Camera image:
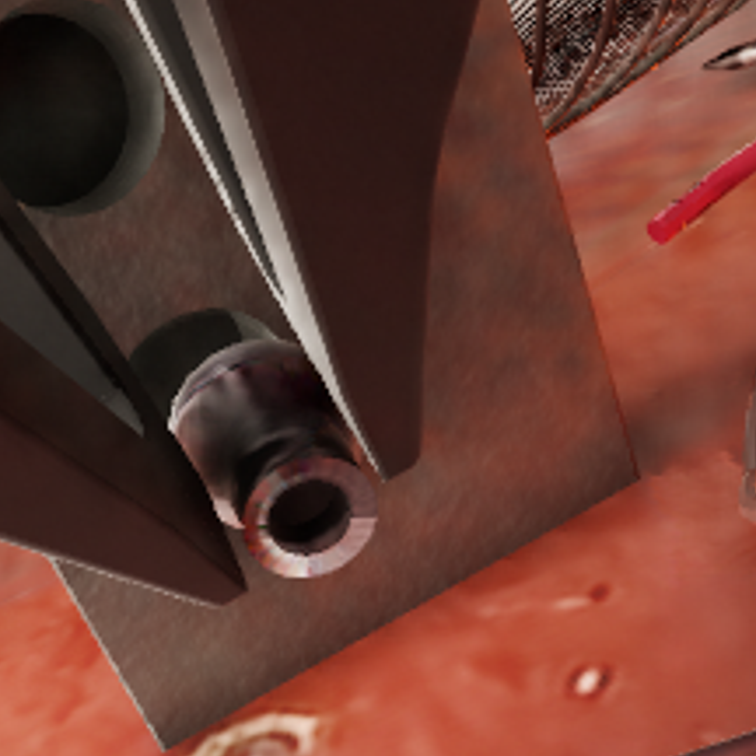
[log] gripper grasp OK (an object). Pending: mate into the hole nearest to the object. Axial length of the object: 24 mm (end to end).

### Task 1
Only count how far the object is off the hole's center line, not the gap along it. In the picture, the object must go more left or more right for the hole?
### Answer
More left

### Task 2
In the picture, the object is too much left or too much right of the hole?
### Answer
Too much right

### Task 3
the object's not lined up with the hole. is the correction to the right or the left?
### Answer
to the left

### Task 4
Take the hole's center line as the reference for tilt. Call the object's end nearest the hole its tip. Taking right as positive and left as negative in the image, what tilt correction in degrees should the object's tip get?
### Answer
-10°

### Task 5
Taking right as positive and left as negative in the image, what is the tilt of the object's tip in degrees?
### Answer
10°

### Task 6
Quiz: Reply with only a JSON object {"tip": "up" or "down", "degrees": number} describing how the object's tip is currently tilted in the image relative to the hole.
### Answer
{"tip": "up", "degrees": 4}

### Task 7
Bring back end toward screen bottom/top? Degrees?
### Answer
Toward screen top, 4°

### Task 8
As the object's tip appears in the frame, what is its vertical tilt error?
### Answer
Tip tilted up
